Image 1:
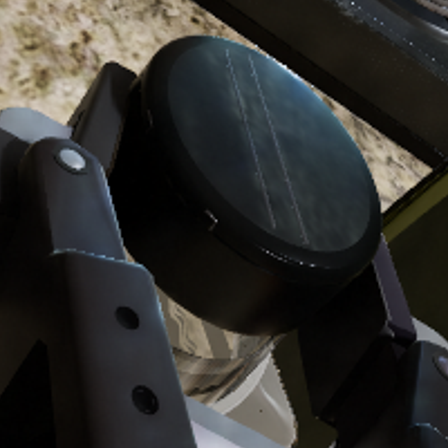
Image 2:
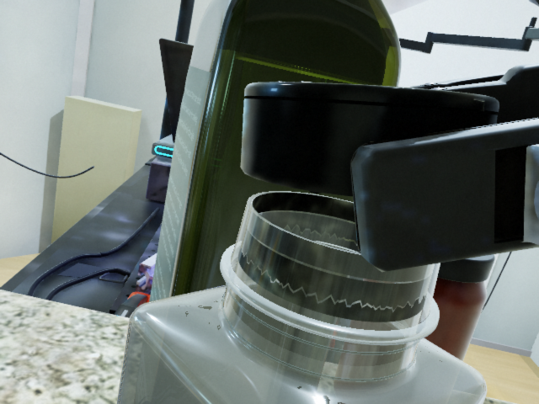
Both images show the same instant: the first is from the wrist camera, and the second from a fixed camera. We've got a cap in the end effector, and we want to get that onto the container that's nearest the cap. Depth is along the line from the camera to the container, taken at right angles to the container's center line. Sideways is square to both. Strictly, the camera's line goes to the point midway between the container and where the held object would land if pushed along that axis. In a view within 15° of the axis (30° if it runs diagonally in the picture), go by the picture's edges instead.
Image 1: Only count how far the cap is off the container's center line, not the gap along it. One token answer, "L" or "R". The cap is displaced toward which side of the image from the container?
L

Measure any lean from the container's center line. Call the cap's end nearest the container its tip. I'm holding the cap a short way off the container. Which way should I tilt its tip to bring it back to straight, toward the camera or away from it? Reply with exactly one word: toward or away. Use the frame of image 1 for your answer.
away
